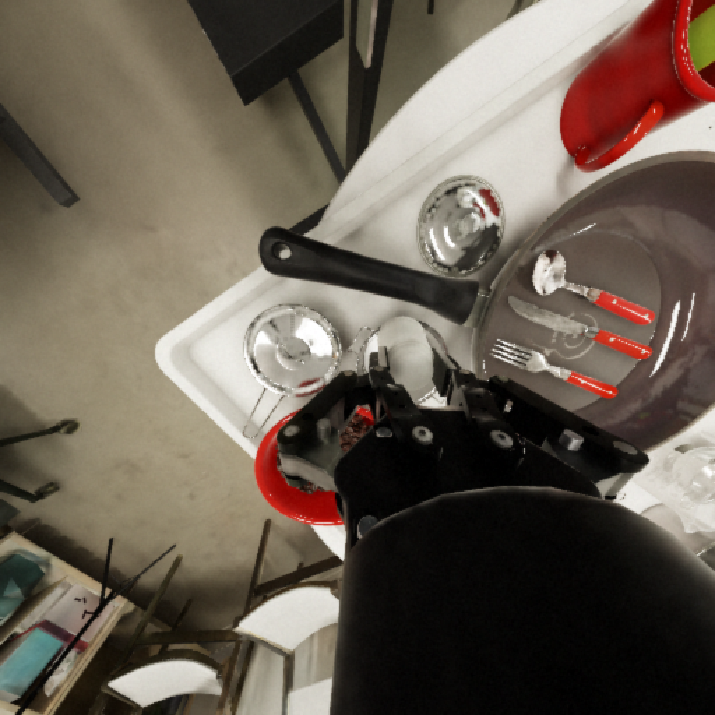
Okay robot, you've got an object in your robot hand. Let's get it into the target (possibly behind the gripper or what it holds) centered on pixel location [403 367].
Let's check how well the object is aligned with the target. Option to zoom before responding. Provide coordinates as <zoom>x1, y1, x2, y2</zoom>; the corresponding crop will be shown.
<zoom>250, 170, 510, 430</zoom>
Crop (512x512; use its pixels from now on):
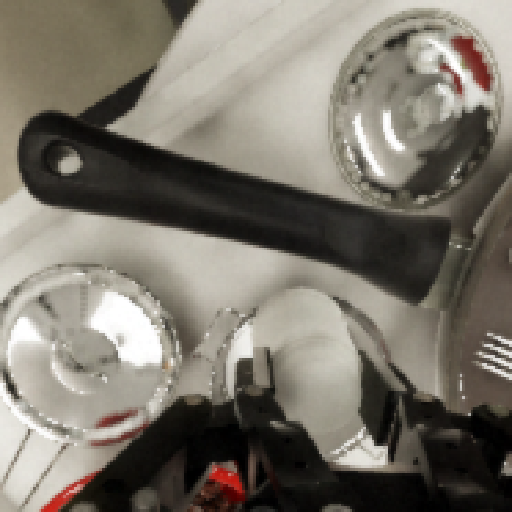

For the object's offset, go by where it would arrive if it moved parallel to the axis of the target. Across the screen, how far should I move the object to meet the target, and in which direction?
6.7 mm to the right

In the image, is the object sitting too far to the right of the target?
No

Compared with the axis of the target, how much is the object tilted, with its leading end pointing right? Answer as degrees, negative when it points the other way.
8

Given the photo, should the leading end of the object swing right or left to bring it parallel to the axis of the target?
Left

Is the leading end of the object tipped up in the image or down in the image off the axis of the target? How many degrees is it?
10 degrees up

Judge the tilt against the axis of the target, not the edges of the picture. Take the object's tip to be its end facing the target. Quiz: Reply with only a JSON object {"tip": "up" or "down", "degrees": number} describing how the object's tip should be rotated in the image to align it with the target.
{"tip": "down", "degrees": 10}

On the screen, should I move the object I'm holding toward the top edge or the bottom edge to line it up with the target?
bottom

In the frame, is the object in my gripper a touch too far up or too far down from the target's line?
up

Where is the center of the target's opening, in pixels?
(302, 387)

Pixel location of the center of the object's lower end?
(297, 332)

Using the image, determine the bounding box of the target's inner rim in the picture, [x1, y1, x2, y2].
[213, 297, 390, 467]

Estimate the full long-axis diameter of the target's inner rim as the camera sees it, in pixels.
182

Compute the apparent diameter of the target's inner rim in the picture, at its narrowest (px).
165

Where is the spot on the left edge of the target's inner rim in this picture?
(213, 390)

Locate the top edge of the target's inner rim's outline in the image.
(308, 296)

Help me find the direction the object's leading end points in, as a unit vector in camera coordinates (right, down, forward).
[0.07, -0.43, 0.90]

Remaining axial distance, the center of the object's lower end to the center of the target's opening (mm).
Hard to tell from this far: roughly 0 to 15 mm. A closer look would settle it.

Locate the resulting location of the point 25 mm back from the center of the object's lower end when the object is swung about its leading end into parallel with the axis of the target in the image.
(313, 343)
